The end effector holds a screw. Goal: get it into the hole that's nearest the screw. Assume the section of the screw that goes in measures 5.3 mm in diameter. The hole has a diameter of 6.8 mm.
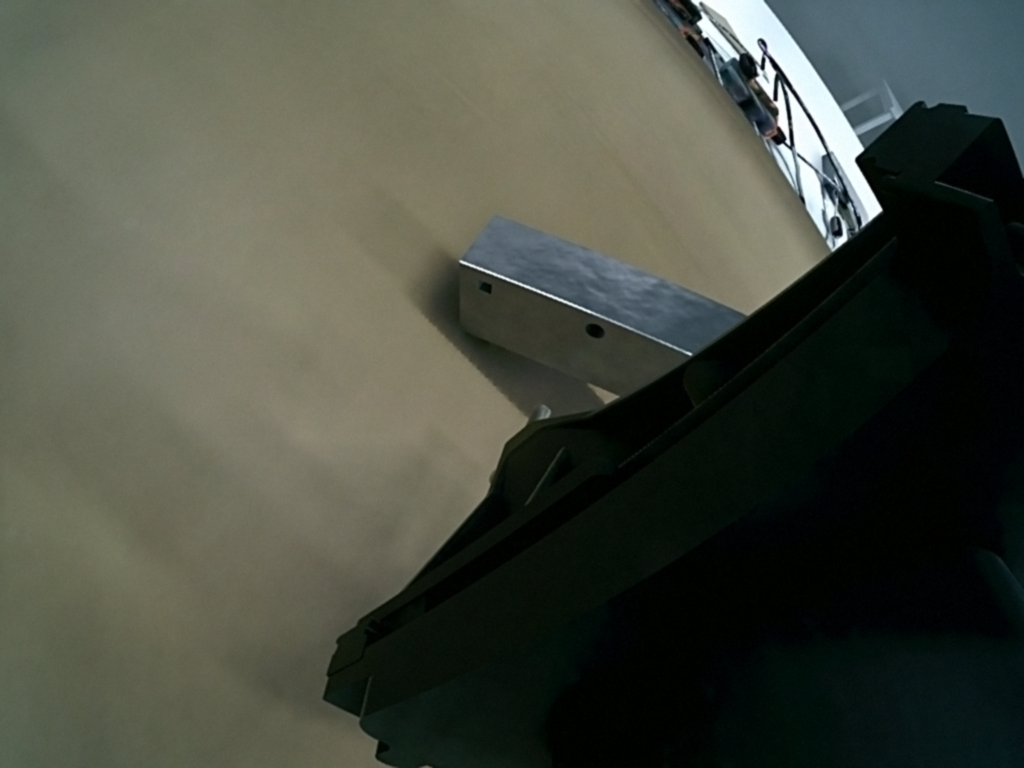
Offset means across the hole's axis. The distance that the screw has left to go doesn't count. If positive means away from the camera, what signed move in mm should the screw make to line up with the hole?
-4.3 mm
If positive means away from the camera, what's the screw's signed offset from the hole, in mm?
+4.3 mm
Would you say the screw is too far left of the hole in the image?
Yes
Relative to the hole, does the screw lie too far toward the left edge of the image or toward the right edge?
It lies too far toward the left edge.
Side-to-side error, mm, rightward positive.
-4.1 mm
